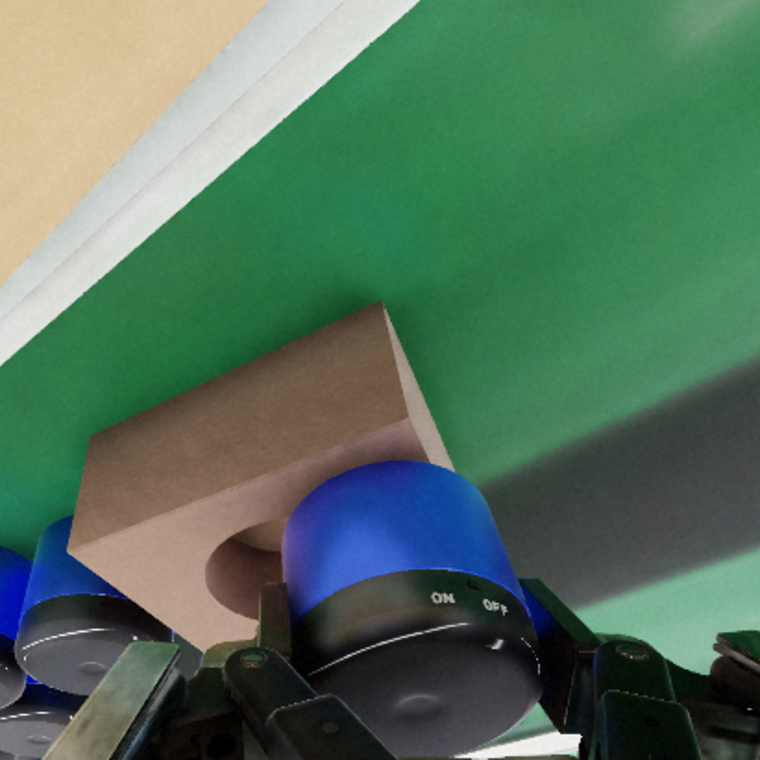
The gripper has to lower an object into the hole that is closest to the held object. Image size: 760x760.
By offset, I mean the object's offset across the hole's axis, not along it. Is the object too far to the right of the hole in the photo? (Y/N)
Y

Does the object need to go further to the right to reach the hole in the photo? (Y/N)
N

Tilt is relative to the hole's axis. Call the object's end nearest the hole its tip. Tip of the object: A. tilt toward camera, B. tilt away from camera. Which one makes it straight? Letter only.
A

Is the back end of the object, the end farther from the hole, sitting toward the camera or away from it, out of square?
Toward the camera

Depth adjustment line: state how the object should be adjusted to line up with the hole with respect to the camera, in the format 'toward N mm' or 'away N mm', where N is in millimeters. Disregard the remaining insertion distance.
away 20 mm
